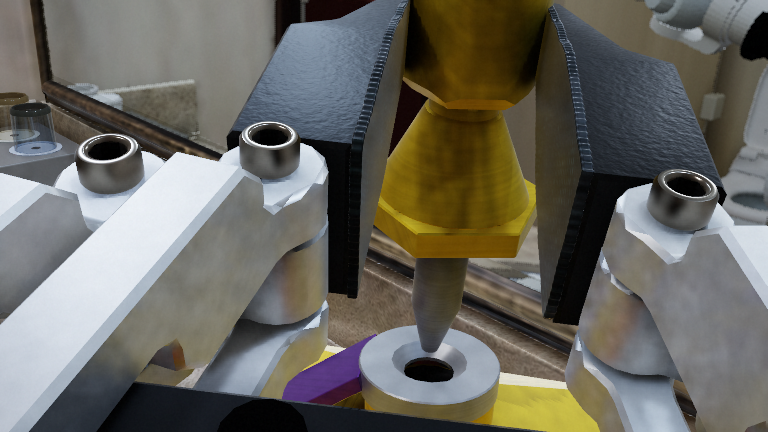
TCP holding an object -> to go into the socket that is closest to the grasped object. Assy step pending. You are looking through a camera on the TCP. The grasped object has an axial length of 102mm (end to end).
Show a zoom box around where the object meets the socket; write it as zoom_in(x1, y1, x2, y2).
zoom_in(320, 190, 550, 420)
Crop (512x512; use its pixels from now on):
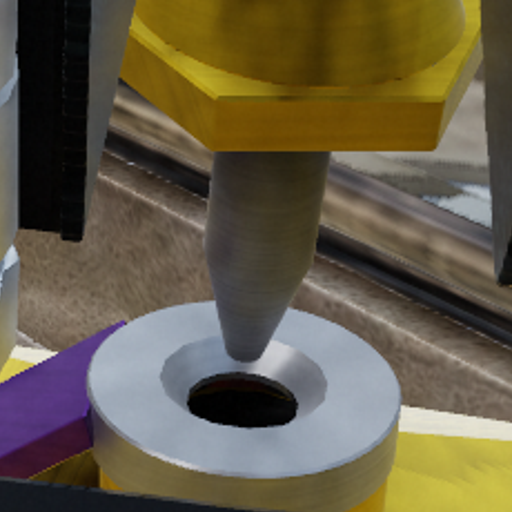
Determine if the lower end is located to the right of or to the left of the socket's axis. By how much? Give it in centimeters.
left, 0.01 cm
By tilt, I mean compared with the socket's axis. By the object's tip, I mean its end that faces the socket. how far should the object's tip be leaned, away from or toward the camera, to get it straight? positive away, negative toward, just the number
-10°
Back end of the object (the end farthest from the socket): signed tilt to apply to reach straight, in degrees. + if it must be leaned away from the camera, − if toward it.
10°
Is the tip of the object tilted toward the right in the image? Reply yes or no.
no
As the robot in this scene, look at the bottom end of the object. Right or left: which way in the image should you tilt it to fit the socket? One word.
right
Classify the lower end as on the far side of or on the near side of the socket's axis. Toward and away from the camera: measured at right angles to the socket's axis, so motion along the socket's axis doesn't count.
near side
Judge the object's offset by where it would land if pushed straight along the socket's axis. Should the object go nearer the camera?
No
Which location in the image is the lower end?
(244, 349)
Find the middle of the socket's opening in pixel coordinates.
(243, 379)
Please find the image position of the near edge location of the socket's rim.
(240, 424)
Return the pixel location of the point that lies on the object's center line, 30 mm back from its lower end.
(282, 79)
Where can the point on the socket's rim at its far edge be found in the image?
(246, 339)
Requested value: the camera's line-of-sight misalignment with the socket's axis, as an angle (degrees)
57 deg
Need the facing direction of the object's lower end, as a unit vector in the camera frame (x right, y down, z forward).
[-0.07, 0.85, 0.52]
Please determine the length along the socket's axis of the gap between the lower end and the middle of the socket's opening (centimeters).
0.44 cm
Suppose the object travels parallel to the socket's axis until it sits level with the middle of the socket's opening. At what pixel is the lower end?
(241, 389)
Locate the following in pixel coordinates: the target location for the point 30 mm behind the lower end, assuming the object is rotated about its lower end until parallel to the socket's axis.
(264, 51)
